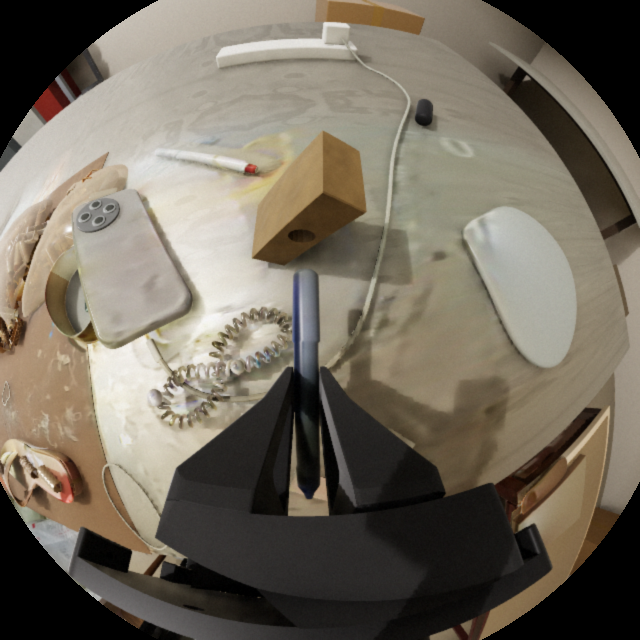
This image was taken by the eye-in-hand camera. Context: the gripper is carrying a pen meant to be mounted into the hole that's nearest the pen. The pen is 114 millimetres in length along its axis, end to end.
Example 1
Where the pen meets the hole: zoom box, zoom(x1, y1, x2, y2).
zoom(190, 190, 390, 390)
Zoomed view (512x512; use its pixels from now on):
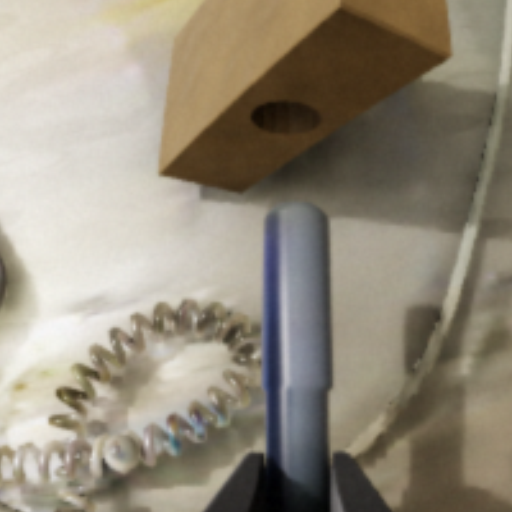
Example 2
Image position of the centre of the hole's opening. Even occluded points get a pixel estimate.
[286, 118]
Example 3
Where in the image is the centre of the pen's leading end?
[297, 209]
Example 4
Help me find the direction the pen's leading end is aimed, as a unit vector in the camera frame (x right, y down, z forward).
[-0.01, -0.98, 0.17]
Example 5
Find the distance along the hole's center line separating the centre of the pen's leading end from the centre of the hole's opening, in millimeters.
23.8 mm
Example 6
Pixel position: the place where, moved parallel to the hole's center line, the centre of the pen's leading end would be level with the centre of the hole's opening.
[299, 104]
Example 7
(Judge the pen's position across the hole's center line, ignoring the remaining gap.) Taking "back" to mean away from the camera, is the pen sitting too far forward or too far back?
too far forward
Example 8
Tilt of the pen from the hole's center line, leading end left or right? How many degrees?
Left, 0.9°
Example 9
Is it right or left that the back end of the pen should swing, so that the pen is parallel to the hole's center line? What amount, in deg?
Left, 0.9°
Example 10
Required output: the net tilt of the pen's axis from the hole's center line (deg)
1.0°
